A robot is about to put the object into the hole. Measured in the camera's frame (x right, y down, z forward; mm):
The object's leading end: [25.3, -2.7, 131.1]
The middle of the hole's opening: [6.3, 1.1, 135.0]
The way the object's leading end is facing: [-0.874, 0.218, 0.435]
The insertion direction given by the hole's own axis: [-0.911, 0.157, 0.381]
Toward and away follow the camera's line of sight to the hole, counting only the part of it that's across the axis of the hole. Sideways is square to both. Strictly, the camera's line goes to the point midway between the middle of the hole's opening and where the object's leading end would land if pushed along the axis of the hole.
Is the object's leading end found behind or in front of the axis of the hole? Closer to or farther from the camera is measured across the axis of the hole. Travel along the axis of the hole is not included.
Behind
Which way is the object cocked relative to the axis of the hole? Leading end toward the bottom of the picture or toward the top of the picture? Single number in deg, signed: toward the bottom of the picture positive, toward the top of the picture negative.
3.8
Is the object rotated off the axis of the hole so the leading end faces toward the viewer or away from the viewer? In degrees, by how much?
3.5 deg away
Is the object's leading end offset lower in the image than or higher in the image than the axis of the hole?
Higher
